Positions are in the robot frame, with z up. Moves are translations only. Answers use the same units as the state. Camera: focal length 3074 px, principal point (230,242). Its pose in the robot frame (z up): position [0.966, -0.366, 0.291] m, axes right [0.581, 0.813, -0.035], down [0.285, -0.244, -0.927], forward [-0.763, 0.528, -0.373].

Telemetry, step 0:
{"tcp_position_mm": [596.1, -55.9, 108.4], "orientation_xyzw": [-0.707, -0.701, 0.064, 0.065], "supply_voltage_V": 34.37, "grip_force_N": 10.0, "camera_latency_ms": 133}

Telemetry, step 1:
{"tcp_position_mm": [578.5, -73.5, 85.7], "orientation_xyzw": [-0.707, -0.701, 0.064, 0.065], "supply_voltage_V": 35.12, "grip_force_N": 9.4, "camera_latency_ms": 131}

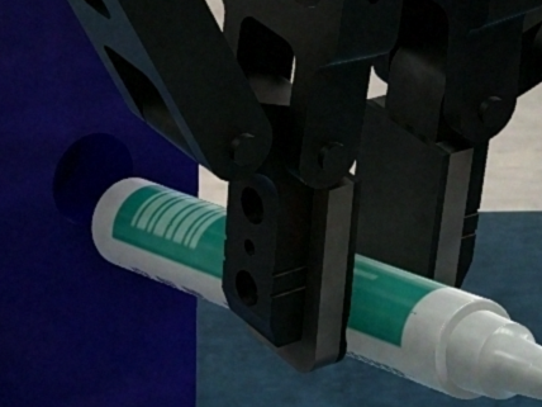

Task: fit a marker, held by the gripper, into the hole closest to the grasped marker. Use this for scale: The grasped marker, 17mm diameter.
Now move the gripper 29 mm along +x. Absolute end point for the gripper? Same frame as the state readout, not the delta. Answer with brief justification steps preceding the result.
Now at [578.5, -73.5, 85.7]
Move by [29.0, 0.0, 0.0]
x: 578.5 + 29.0 = 607.5
y: -73.5 + 0.0 = -73.5
z: 85.7 + 0.0 = 85.7
So: [607.5, -73.5, 85.7]
